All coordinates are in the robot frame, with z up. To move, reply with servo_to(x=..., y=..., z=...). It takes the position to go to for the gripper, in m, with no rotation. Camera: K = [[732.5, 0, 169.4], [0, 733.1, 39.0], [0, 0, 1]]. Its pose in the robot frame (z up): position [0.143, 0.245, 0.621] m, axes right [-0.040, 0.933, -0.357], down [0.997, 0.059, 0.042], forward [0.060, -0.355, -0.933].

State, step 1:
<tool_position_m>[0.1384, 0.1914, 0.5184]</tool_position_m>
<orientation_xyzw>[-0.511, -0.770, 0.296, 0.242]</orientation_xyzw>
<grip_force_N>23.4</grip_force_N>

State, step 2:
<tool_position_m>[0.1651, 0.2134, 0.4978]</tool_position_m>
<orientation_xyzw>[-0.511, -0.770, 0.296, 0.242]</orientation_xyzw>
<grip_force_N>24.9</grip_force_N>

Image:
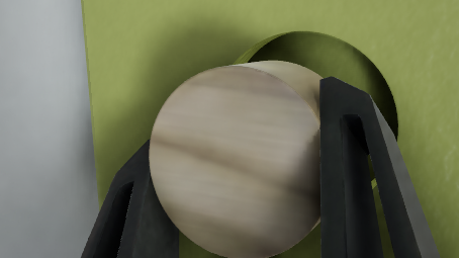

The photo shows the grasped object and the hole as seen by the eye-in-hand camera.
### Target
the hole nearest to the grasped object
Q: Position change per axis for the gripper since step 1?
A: [0.0267, 0.0220, -0.0206]
